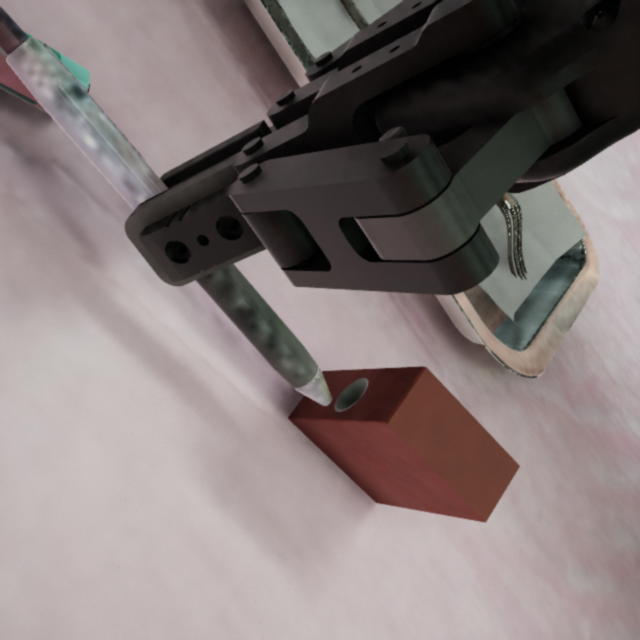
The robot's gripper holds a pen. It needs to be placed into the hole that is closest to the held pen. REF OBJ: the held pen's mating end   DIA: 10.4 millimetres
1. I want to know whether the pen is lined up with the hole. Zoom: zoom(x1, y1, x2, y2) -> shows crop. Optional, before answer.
zoom(210, 320, 400, 510)
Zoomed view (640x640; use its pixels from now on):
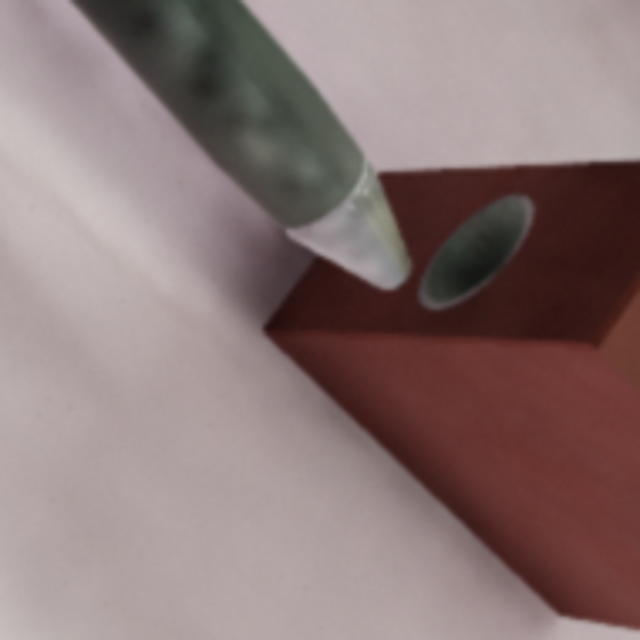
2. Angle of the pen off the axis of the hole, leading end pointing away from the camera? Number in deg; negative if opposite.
2.1
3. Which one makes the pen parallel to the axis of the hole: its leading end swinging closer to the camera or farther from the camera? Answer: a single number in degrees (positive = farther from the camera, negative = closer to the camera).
-2.1
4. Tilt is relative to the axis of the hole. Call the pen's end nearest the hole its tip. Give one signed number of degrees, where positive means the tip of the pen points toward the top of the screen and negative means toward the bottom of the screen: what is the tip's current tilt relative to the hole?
-4.0
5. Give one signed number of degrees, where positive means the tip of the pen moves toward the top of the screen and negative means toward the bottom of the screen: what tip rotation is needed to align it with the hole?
4.0
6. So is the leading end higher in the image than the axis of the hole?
no
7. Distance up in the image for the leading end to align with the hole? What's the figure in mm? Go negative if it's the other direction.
6.1
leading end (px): (399,278)
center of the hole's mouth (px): (475,251)
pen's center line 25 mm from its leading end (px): (213,65)
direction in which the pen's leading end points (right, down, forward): [0.60, 0.72, 0.35]
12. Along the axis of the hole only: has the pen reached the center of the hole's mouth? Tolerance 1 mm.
no
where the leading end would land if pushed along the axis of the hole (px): (426,305)
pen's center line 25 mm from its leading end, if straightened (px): (195,77)
